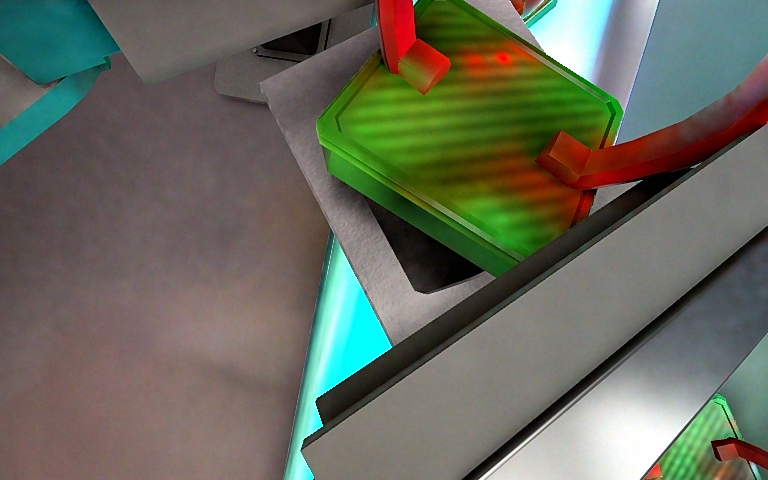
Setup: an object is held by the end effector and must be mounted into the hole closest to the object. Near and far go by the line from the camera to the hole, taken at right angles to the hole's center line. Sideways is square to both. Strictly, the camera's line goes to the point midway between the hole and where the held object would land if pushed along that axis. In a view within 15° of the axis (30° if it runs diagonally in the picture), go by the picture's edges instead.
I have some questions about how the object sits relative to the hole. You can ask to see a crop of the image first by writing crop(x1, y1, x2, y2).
crop(250, 0, 720, 470)
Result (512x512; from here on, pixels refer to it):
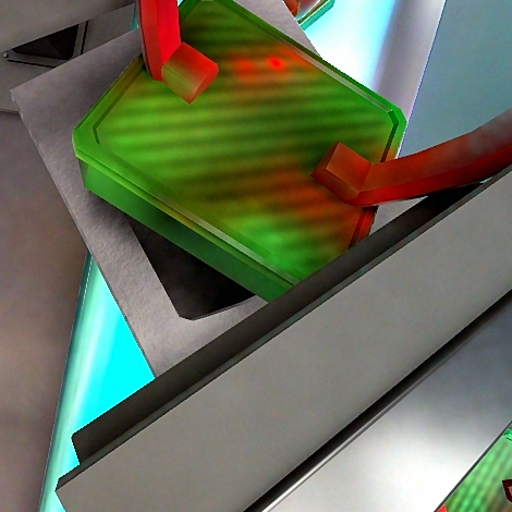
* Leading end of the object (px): [235, 160]
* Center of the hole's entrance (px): [224, 170]
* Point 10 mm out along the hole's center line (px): [234, 147]
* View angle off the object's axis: 41°
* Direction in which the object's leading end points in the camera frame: [-0.21, 0.30, 0.93]
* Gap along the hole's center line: 7.5 mm
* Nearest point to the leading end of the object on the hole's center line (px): [231, 154]
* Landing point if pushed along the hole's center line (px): [227, 176]
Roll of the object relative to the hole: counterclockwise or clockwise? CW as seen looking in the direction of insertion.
Counterclockwise
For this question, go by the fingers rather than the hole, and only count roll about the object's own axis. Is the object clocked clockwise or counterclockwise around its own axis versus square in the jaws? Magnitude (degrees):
28° counterclockwise
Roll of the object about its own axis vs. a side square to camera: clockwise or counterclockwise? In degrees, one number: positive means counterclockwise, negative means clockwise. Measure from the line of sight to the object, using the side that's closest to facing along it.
6
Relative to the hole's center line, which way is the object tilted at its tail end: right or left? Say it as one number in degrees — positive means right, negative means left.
9
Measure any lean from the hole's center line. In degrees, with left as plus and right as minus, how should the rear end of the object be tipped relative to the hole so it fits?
+9°
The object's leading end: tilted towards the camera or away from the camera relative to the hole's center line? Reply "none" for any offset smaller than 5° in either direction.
Towards
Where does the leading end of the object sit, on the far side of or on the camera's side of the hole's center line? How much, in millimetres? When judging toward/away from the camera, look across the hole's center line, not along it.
0.8 mm to the camera's side
